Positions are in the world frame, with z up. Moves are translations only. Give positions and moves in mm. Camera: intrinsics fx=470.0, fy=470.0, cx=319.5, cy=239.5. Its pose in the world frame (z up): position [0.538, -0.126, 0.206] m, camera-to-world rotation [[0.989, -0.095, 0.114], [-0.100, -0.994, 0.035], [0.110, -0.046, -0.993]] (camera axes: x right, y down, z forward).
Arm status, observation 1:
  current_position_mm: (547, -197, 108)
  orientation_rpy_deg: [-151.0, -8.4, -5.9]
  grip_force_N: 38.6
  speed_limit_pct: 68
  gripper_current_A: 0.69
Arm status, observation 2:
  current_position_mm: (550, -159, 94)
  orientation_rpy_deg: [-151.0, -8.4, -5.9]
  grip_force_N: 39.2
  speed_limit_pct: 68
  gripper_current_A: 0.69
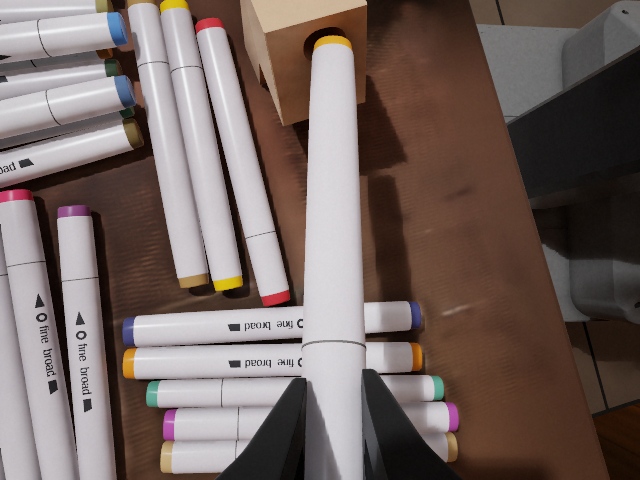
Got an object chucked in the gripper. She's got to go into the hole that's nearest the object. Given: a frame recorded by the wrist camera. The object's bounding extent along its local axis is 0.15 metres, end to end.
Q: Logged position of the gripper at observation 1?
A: (547, -197, 108)
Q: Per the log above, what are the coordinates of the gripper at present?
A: (550, -159, 94)
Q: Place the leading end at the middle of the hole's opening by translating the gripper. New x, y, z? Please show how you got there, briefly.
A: Now at (550, -159, 94)
Move by (-3, 2, -1)
x: 550 - 3 = 547
y: -159 + 2 = -157
z: 94 - 1 = 93
=> (547, -157, 93)
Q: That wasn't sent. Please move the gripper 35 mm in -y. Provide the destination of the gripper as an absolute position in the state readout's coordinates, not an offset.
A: (550, -194, 94)
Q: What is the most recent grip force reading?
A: 39.2 N
